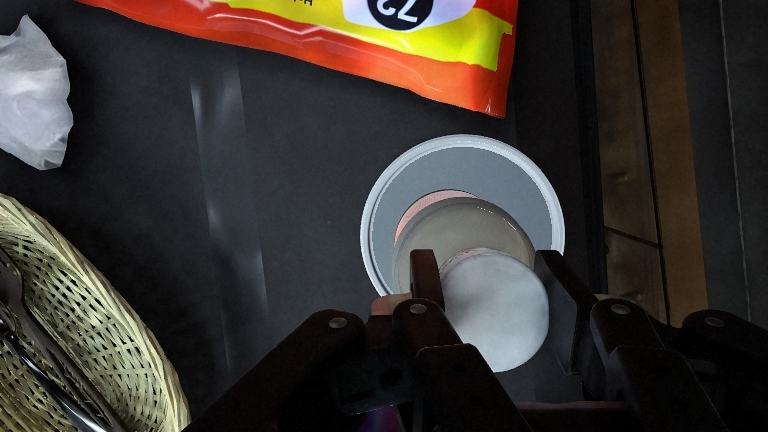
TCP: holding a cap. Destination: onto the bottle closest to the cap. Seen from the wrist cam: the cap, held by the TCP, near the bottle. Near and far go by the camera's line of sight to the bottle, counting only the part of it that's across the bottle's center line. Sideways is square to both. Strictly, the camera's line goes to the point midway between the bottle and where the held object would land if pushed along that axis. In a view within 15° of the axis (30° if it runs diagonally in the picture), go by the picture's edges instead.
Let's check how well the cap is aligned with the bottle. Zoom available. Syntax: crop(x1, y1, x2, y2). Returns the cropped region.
crop(360, 200, 580, 420)
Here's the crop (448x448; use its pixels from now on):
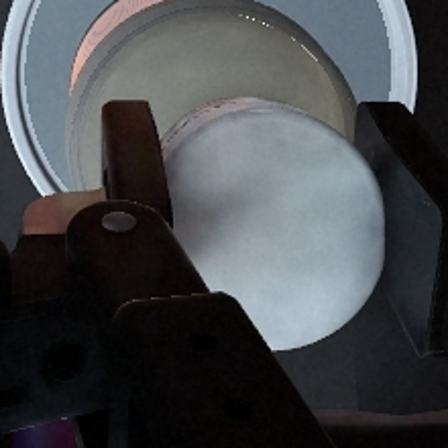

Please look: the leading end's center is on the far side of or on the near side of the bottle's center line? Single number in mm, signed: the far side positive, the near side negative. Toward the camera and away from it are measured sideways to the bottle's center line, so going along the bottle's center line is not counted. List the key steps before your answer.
Leading end at [257, 218], bottle at [251, 206]
Gap along the axis ≈ 15.1 mm
Pushed straight on, it lands at [243, 192]
Its miss has a component of 15.8 px to the near side
Scale that way ≈ 5.96 px/mm
Offset = 15.8 / 5.96 = 2.7 mm
So: -2.7

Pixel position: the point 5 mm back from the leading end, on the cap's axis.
[262, 225]

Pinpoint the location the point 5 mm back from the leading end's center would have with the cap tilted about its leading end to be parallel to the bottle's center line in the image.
[262, 227]
